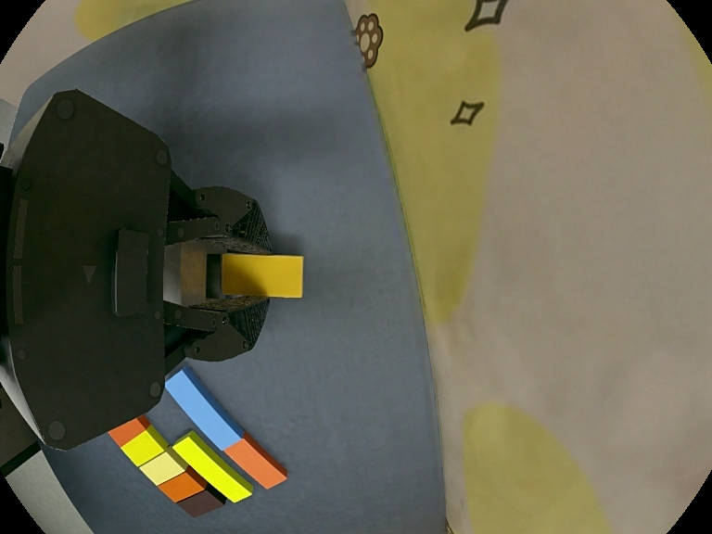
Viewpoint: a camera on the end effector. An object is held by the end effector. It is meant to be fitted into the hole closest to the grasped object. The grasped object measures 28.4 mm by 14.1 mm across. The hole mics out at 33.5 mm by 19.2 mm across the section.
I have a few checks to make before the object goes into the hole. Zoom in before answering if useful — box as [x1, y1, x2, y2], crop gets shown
[190, 200, 330, 340]
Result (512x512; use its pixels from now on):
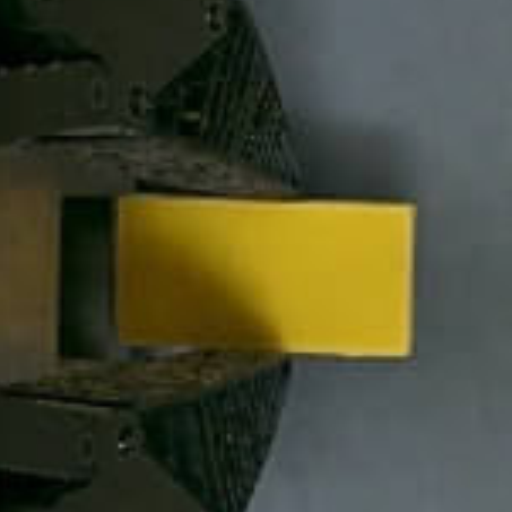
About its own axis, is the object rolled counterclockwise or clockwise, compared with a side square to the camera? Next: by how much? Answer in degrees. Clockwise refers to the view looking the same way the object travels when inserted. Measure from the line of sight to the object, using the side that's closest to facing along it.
5.7° counterclockwise
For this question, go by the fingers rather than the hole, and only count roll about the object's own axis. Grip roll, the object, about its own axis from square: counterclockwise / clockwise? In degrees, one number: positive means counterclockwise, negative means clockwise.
+5.3
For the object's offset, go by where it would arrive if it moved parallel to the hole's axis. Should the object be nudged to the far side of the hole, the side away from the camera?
No
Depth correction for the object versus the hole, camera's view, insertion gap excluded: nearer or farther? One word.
nearer
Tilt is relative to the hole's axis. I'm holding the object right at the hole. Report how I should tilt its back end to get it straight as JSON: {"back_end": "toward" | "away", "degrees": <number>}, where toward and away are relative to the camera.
{"back_end": "toward", "degrees": 11.3}
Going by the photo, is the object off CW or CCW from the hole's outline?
It's off 4.6° CCW.
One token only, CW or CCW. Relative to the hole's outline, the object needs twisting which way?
CW
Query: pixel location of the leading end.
[126, 267]
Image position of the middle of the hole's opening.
[85, 280]
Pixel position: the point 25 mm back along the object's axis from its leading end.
[247, 272]
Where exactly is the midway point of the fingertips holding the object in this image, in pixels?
[274, 273]
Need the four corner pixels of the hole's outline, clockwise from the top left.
[62, 190], [112, 197], [107, 362], [57, 370]
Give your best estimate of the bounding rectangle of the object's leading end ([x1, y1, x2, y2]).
[116, 194, 138, 344]
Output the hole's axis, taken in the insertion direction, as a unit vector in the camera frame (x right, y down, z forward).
[-1.00, -0.04, 0.05]
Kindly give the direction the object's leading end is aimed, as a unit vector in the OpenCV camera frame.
[-0.99, -0.04, -0.14]
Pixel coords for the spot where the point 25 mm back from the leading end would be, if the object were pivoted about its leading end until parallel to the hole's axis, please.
[239, 272]
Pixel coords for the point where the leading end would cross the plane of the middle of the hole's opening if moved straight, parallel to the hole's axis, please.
[100, 265]
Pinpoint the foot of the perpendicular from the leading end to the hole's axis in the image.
[111, 281]
